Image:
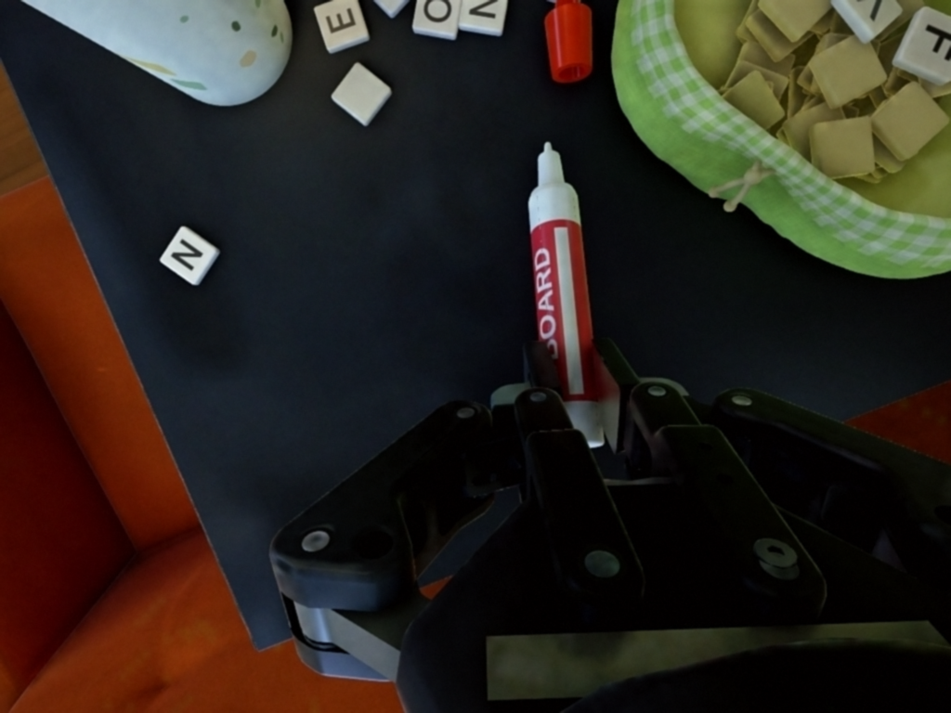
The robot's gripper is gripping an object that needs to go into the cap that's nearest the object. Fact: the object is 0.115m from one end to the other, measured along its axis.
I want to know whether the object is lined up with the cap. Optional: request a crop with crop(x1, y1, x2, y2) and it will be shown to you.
crop(410, 0, 710, 300)
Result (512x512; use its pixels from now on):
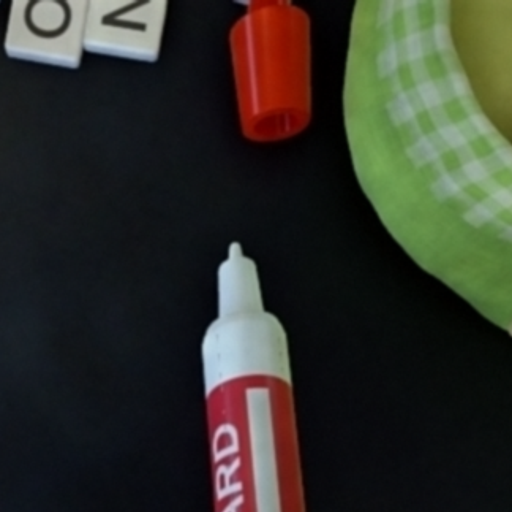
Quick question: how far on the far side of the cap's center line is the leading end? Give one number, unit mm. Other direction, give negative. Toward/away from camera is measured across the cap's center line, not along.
-16.8
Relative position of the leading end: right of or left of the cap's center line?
left
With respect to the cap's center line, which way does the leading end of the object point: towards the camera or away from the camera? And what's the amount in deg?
away, 19°
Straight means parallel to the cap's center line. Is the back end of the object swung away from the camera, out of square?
No
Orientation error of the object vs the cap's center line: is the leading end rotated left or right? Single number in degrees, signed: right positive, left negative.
-1
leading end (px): x=234, y=244
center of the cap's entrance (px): x=276, y=125
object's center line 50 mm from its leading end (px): x=253, y=448
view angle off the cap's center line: 65°
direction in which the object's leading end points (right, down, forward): [-0.04, -0.96, 0.28]
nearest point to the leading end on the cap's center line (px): x=285, y=262
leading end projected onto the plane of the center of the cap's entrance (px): x=224, y=97
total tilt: 19°
